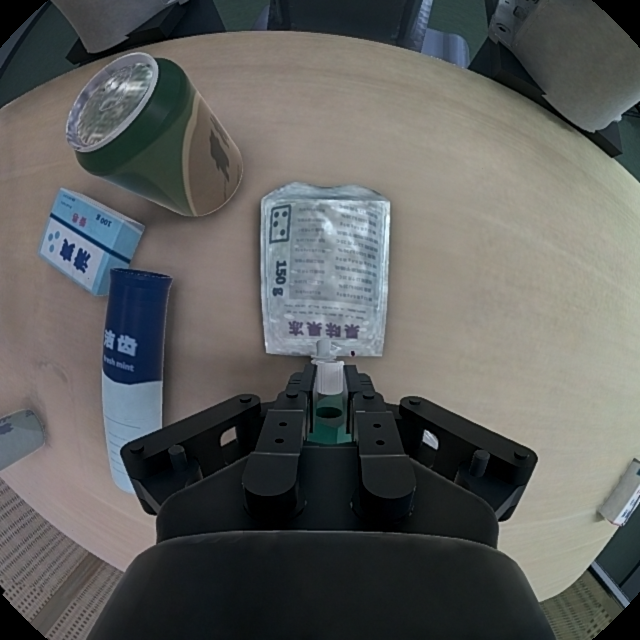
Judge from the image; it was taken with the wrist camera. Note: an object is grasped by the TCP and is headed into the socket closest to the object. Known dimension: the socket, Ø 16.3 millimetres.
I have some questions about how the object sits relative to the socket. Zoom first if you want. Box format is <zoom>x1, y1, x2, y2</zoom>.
<zoom>280, 350, 390, 460</zoom>
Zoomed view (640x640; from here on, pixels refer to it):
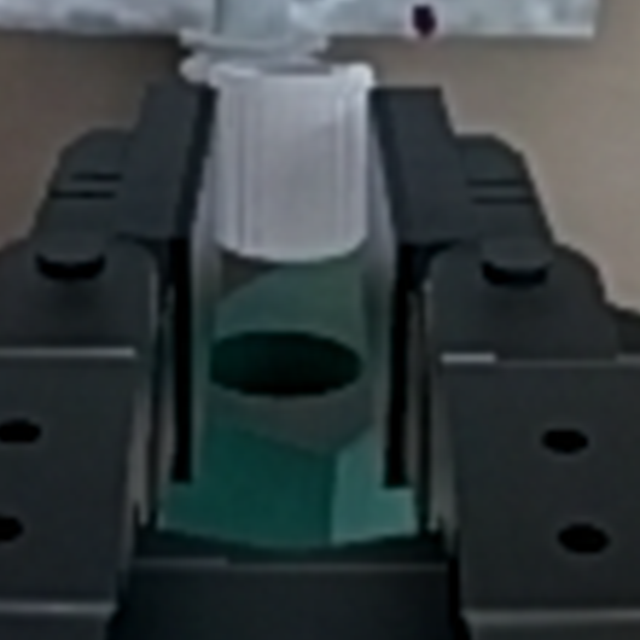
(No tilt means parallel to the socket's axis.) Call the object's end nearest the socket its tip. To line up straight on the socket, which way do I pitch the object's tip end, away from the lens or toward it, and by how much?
Away from the lens, 10°
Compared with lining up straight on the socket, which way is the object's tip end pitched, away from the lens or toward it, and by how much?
Toward the lens, 10°
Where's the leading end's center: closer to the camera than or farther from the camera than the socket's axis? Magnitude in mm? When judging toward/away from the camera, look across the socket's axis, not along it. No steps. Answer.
3.5 mm closer
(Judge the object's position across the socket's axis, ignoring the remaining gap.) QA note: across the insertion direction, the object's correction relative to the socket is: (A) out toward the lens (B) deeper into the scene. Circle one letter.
B
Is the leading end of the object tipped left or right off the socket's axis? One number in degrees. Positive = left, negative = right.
-1
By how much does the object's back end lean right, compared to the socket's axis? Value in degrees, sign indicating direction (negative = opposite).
-1
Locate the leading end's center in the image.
(289, 248)
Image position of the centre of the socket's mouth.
(280, 362)
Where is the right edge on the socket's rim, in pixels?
(365, 365)
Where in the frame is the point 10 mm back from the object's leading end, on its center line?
(290, 143)
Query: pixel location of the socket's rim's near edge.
(279, 399)
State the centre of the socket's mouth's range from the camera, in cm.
16.7 cm
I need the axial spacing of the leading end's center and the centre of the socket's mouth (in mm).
13.5
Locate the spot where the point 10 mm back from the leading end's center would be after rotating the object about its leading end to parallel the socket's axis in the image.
(293, 147)
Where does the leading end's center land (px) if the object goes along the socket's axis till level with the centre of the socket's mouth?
(283, 378)
